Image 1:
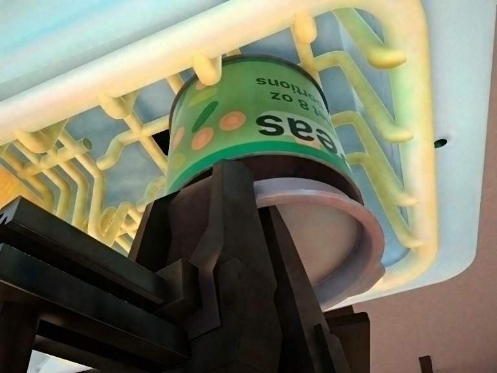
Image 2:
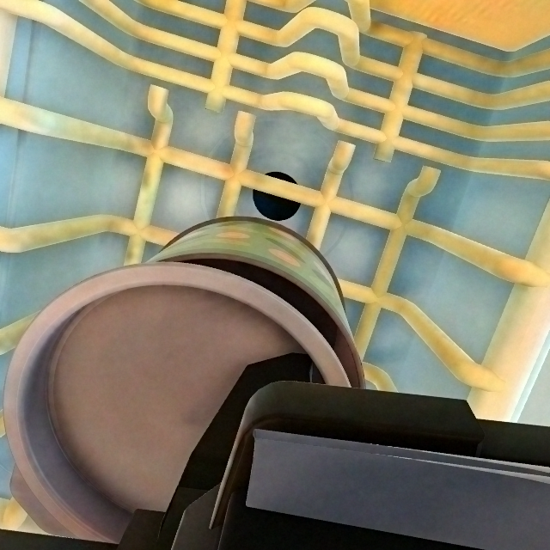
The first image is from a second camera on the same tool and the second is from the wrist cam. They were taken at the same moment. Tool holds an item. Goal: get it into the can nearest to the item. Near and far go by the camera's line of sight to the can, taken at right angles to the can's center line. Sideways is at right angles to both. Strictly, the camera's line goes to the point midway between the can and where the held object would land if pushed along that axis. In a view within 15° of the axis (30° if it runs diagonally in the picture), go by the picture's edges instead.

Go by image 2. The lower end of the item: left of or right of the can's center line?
Left
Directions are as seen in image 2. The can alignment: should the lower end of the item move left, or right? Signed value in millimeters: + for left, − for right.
-4.2
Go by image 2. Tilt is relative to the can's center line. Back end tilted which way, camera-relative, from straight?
Away from the camera.
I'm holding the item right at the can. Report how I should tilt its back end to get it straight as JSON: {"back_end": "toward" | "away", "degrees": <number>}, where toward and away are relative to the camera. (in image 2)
{"back_end": "toward", "degrees": 4}
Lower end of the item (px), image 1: [270, 246]
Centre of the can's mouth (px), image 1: [263, 229]
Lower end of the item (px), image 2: [190, 406]
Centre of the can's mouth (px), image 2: [213, 400]
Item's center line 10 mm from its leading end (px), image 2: [177, 435]
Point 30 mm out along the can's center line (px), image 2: [182, 493]
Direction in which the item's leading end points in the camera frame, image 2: [0.07, -0.29, 0.96]
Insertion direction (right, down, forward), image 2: [0.04, -0.22, 0.97]
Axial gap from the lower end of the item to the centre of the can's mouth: 3.8 mm
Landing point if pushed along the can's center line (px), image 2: [193, 397]
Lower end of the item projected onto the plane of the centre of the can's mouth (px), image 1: [269, 236]
